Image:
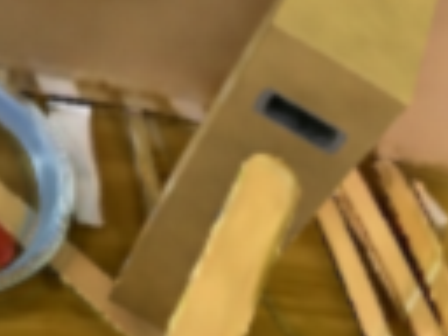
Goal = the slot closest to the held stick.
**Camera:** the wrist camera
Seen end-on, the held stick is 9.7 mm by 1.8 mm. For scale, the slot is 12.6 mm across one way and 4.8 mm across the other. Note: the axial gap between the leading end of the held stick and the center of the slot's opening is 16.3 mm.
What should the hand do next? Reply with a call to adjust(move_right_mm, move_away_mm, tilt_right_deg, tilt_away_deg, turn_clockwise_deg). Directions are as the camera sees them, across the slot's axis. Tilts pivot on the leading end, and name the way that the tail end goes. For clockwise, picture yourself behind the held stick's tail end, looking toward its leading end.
adjust(0.4, 4.4, 1, -6, -9)
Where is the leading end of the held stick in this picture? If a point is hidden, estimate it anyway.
(280, 162)
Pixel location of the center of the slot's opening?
(300, 121)
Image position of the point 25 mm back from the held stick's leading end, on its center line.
(224, 291)
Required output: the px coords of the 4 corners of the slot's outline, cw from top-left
(272, 92), (340, 132), (326, 150), (260, 111)
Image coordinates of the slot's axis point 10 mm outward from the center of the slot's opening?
(285, 158)
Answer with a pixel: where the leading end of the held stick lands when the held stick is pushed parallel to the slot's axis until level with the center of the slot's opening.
(305, 101)
